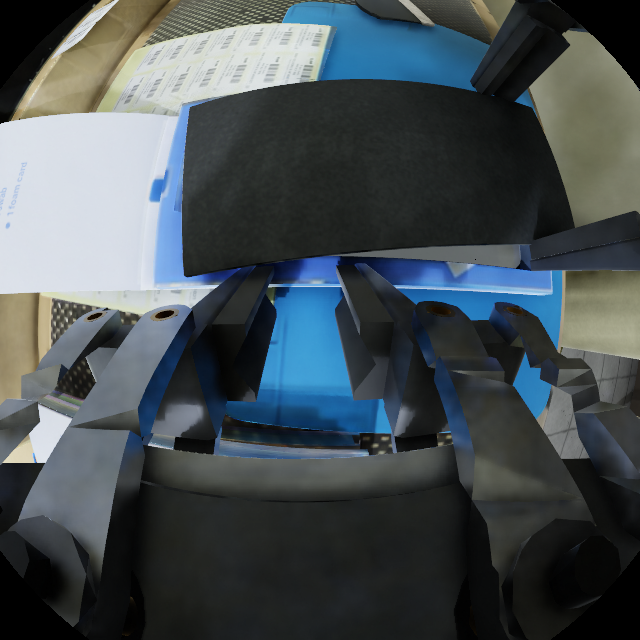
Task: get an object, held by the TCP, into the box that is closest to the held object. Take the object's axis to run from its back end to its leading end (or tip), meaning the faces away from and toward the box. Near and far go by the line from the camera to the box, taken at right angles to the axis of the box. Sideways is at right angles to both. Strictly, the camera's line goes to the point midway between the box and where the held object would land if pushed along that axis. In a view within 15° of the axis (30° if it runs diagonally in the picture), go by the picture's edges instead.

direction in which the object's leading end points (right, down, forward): [0.01, -0.04, 1.00]
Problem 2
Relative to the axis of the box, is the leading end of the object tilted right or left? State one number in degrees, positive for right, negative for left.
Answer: +2
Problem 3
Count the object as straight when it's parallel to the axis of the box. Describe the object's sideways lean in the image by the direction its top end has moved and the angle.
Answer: Left, 2°
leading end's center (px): (406, 150)
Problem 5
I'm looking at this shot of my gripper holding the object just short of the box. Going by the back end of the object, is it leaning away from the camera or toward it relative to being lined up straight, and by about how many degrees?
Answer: Toward the camera, 2°
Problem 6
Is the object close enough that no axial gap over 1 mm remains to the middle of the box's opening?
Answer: no
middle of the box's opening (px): (381, 172)
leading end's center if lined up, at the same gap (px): (395, 146)
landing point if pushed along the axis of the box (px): (391, 175)
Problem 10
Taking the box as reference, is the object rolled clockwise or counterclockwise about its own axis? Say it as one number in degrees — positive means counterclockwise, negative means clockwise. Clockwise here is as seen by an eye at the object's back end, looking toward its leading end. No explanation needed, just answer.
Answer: +7
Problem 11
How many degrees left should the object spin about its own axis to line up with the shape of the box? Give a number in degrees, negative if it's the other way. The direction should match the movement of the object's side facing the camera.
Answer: +7
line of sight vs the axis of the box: 33 degrees
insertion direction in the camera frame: [-0.03, -0.03, 1.00]
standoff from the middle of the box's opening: 22.1 mm
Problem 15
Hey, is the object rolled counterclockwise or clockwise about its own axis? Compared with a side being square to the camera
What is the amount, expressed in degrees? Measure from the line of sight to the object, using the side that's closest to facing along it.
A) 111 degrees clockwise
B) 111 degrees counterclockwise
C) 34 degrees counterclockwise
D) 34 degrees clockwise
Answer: C
